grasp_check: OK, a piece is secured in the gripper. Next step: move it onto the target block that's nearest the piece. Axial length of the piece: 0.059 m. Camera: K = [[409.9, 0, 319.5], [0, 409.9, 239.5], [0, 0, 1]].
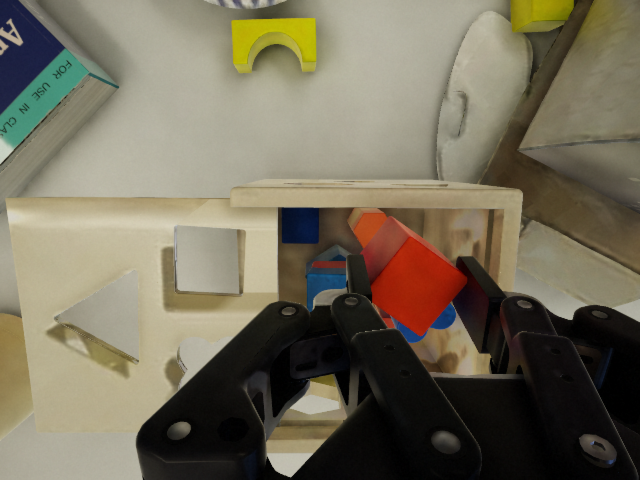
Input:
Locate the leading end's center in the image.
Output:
(394, 253)
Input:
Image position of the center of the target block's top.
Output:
(373, 230)
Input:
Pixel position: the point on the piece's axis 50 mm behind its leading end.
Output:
(413, 280)
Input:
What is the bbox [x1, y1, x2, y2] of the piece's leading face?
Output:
[355, 213, 434, 291]
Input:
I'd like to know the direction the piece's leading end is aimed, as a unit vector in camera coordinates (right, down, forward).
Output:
[0.03, -0.19, 0.98]
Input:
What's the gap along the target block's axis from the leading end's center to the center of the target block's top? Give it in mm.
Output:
Hard to tell from nearly end-on: probably 53 to 82 mm. A side view would settle it.
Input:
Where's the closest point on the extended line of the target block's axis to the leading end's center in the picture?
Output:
(392, 250)
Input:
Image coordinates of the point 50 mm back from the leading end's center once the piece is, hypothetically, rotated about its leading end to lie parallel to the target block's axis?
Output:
(419, 279)
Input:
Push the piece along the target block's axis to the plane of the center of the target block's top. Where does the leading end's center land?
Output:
(375, 232)
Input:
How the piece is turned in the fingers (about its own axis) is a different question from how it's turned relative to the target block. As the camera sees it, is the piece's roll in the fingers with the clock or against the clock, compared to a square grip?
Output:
with the clock
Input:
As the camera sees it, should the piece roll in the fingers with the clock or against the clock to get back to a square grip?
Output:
against the clock
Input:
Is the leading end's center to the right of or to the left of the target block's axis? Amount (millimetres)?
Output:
right, 1 mm
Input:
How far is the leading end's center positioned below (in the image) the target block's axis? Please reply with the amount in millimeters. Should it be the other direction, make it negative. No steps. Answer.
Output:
+1
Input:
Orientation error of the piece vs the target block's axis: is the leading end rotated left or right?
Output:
right
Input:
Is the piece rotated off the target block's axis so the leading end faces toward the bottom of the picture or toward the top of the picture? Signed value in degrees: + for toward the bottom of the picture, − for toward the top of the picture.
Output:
-1
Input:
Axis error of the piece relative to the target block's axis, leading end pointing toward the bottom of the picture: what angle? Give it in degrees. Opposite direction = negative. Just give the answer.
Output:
-1
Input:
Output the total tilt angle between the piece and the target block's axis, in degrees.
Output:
3°
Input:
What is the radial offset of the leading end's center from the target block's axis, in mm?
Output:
2 mm
